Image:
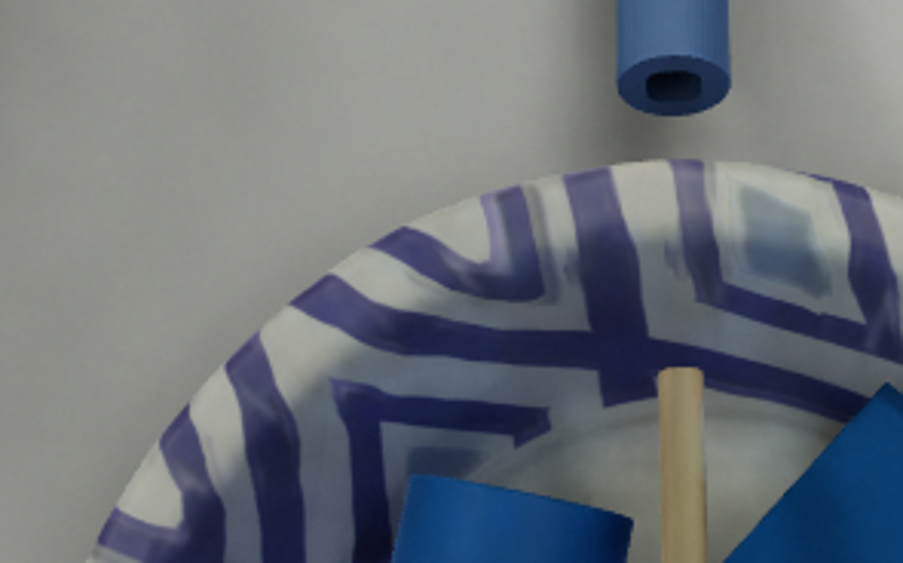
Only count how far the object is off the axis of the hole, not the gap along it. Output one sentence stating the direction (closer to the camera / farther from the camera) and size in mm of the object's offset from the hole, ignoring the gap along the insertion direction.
The object is 3.3 mm closer to the camera.
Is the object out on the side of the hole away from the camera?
No
